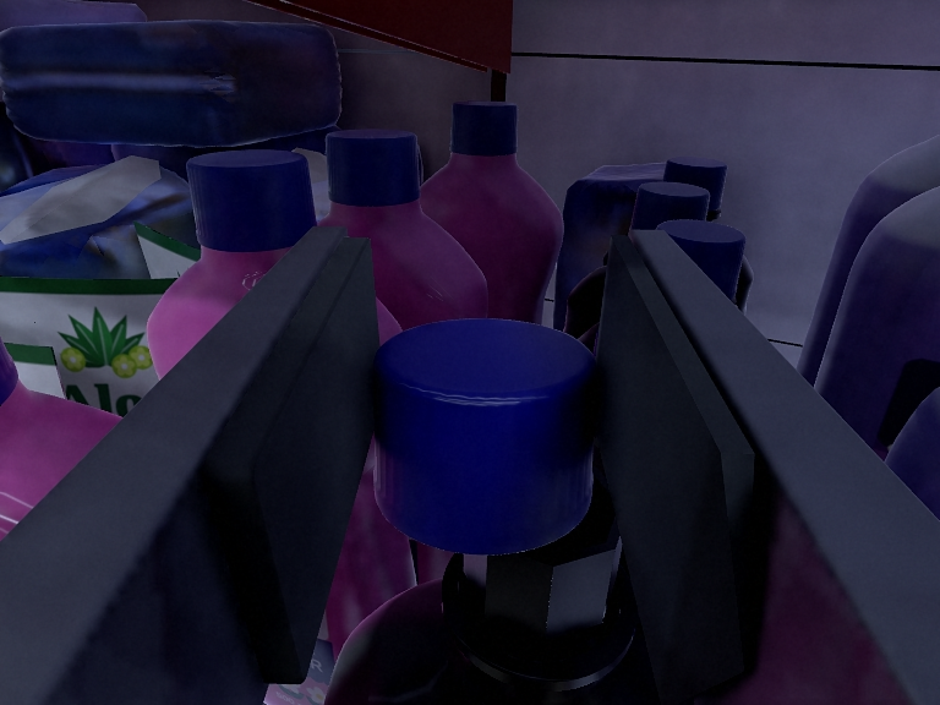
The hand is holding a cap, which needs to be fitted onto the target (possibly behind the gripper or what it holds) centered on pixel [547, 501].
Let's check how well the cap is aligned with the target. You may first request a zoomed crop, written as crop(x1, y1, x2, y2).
crop(260, 175, 790, 705)
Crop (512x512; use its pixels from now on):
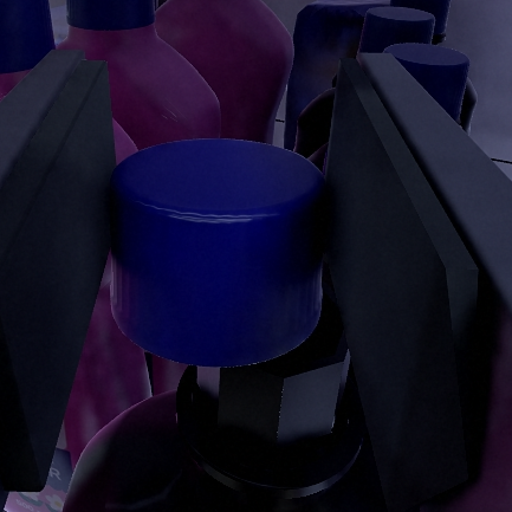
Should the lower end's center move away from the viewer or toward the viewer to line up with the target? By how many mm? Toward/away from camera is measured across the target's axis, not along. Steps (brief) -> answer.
Lower end at [215, 298], target at [277, 315]
Gap along the axis ≈ 5.5 mm
Pushed straight on, it lands at [214, 328]
Its miss has a component of 18.7 px toward the viewer
Scale that way ≈ 4.81 px/mm
Offset = 18.7 / 4.81 = 3.9 mm
Final answer: away, 3.9 mm
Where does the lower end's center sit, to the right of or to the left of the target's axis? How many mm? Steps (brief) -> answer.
Lower end at [215, 298], target at [277, 315]
Gap along the axis ≈ 5.5 mm
Pushed straight on, it lands at [214, 328]
Its miss has a component of 62.3 px to the left
Scale that way ≈ 6.96 px/mm
Offset = 62.3 / 6.96 = 9.0 mm
Final answer: left, 9.0 mm
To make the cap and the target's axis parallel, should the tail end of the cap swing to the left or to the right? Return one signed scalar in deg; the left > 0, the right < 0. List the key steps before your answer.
Lower end at [215, 298]
10 mm back along its center line: [216, 233]
If it were straight, that would be at [217, 237]
The difference has a component of 1.9 px to the left
At about 7.66 px/mm, that's 1.9 / 7.66 = 0.2 mm
Its tail end leans asin(0.2 / 10) = 1° that way, so its lower end points to the right
Final answer: -1
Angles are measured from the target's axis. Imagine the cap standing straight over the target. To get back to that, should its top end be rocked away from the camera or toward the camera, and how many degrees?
Toward the camera, 6 degrees.
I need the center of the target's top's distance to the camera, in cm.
8.8 cm
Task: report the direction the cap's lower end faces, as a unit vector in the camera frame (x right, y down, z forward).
[-0.01, 0.93, 0.37]
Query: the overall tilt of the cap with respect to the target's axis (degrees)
6 deg
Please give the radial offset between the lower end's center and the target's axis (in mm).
9.8 mm
